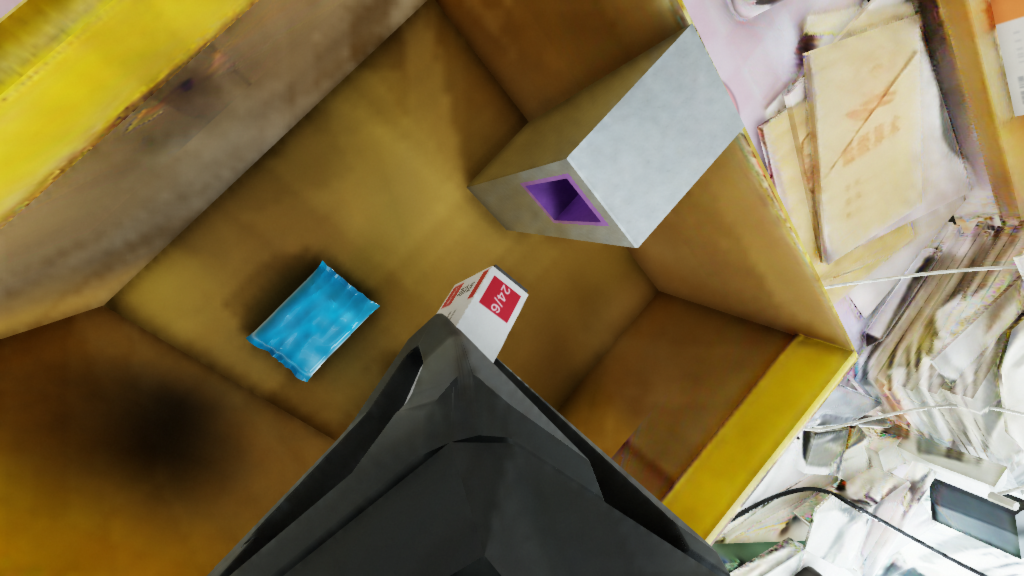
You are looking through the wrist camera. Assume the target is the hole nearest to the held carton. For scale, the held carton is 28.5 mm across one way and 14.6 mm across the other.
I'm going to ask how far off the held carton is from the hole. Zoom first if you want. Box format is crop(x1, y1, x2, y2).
crop(420, 130, 680, 390)
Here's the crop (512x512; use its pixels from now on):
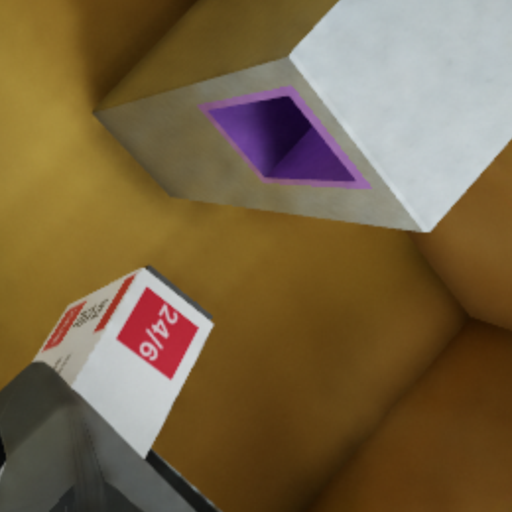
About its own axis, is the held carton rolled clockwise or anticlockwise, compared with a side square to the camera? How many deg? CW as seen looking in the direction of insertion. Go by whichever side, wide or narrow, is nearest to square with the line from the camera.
clockwise, 18°
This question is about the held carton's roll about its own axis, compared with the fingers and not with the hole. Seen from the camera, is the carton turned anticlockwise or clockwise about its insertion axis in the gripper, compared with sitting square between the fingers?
Anticlockwise
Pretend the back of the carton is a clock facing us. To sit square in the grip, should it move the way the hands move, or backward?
It should move the way the hands move, 8°.
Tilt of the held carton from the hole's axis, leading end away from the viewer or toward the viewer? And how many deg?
away, 23°
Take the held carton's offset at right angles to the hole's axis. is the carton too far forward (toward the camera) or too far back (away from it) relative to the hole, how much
too far back, 6 mm
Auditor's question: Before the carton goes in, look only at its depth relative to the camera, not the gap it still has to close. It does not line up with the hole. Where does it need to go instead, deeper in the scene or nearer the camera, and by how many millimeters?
Nearer the camera, 6 mm
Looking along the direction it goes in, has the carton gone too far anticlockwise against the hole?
Yes
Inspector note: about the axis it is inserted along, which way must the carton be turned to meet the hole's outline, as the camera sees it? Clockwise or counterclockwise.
clockwise
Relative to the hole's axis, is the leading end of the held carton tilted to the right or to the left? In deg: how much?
left, 11°
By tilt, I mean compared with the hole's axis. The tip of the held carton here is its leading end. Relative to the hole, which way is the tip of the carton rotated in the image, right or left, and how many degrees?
Left, 11 degrees
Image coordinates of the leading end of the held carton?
[138, 309]
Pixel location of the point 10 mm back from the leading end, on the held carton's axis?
[110, 357]
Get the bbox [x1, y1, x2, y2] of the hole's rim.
[207, 95, 357, 181]
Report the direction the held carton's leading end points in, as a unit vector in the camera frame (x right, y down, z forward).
[0.43, -0.78, 0.45]
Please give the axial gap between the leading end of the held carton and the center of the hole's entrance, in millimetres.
35 mm
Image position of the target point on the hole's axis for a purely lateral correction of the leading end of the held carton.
[131, 299]
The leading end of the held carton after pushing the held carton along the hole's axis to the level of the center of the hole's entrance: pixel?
[274, 160]
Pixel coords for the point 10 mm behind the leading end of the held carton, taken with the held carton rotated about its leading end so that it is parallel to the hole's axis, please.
[98, 353]
